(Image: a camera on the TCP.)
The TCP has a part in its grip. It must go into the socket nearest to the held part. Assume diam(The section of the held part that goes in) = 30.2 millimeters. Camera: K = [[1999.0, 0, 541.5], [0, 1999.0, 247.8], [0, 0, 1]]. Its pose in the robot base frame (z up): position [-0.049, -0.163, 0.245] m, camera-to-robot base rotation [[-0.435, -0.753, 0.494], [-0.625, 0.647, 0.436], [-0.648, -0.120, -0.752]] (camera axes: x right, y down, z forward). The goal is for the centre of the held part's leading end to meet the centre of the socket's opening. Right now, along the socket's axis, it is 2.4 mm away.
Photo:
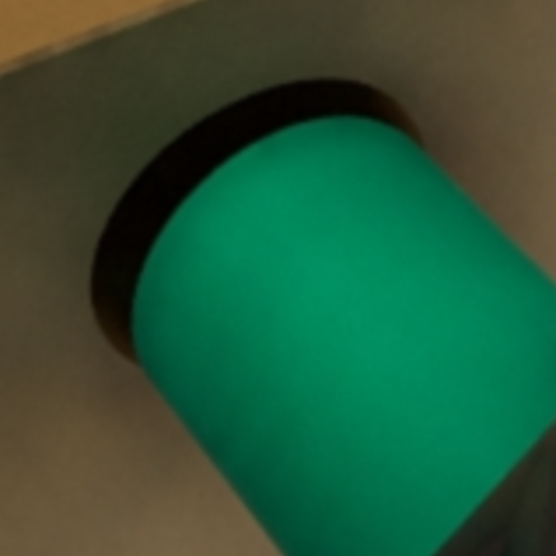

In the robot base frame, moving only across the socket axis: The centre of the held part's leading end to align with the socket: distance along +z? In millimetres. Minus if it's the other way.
2

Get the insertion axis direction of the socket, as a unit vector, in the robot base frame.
[0.98, 0.18, 0.00]

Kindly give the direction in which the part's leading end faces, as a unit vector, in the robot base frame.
[0.97, 0.26, 0.01]

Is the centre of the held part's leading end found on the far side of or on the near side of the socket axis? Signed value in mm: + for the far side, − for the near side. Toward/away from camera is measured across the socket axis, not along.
2

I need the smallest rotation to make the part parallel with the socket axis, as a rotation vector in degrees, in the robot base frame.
[0, 1, -4]

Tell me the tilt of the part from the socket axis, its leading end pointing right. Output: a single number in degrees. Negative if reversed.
-4

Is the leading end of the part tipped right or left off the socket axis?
Left

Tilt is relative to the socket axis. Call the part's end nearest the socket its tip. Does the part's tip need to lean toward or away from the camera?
It needs to lean toward the camera.

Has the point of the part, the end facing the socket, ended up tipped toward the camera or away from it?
Away from it

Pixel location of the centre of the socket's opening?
(265, 233)

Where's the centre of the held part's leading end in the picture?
(287, 265)

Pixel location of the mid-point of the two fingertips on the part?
(548, 550)

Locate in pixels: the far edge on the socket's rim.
(332, 323)

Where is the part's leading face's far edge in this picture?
(352, 351)

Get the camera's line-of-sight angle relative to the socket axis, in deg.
50°

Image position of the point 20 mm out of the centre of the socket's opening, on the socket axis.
(383, 390)

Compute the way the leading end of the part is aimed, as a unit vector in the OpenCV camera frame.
[-0.59, -0.56, 0.58]

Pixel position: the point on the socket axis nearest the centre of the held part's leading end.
(278, 251)

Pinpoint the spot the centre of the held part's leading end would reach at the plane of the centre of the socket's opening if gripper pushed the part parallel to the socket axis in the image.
(273, 247)
